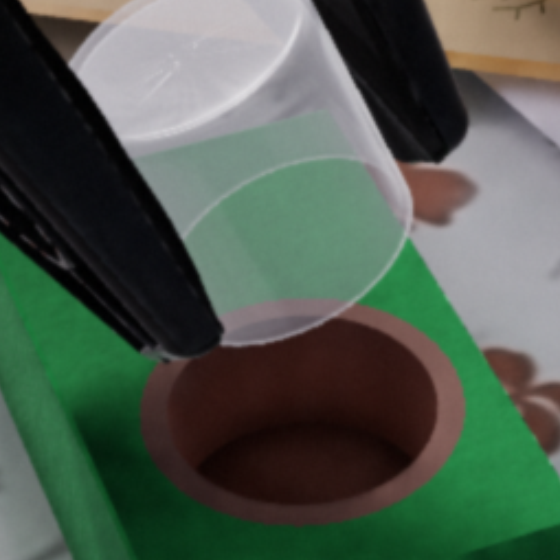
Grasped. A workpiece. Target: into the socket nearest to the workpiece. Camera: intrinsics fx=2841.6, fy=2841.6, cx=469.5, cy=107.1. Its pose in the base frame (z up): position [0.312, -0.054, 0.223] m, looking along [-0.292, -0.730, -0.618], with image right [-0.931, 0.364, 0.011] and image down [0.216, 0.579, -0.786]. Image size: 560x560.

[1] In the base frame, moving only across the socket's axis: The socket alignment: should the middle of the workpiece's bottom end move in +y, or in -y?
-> +y

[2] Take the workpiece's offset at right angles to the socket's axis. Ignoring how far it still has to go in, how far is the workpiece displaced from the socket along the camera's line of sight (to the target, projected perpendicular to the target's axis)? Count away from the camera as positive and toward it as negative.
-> +2 mm

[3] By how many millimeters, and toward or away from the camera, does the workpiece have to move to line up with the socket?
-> 2 mm toward the camera.

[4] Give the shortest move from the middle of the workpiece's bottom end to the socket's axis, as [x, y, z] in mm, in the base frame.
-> [-0.4, 2.2, 0.0]

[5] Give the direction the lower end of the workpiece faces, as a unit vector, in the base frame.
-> [-0.33, 0.12, -0.94]

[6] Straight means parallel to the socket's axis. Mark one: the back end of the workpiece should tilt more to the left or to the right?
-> right

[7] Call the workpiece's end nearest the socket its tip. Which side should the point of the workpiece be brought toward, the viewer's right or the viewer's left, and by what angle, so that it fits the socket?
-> The viewer's left, 20°

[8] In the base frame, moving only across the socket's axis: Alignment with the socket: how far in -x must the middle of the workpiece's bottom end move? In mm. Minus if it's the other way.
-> 0
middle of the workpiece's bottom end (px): (286, 247)
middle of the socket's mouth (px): (302, 406)
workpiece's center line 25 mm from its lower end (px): (182, 52)
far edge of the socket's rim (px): (299, 315)
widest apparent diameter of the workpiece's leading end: 272 px
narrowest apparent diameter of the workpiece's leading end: 163 px
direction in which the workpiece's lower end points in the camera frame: [0.34, 0.73, 0.59]
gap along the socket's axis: 19 mm
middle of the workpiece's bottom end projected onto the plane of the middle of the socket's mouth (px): (291, 393)
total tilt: 20 degrees
